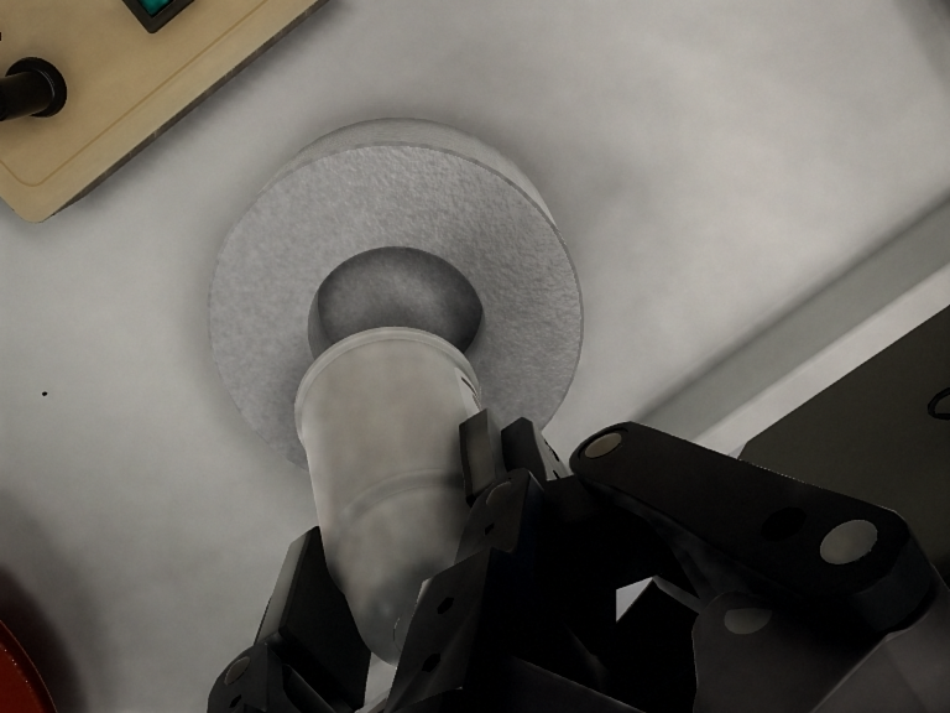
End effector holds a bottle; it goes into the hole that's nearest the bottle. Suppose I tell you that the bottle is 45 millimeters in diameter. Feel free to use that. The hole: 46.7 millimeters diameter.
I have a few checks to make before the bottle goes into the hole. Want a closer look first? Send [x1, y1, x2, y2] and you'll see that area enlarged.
[110, 170, 620, 680]
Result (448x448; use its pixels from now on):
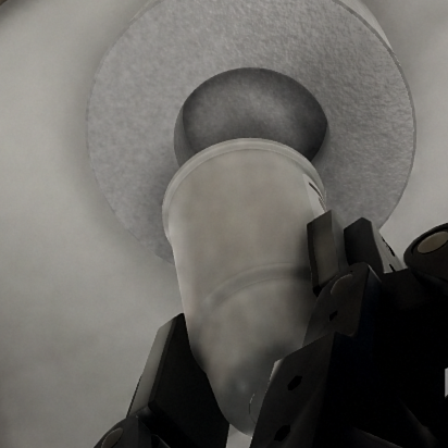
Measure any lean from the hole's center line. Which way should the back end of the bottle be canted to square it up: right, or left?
It should be canted left.
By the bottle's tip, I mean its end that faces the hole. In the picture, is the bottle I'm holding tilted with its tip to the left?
Yes
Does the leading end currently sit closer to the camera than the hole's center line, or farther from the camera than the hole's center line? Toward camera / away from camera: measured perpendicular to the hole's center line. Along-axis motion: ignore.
farther
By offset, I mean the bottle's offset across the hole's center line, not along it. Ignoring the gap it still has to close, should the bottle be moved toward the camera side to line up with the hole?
Yes
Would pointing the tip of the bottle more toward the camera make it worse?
Yes
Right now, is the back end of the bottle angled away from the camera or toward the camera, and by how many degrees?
Away from the camera, 6 degrees
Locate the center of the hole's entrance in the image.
[252, 143]
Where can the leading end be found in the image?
[245, 208]
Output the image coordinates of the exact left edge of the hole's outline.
[173, 134]
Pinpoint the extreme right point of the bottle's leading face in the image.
[323, 209]
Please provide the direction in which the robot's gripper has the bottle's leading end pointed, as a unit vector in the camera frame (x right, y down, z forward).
[-0.20, -0.50, 0.84]
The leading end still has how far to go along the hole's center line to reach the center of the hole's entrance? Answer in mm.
22 mm
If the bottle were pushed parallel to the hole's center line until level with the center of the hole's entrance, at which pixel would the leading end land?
[248, 176]
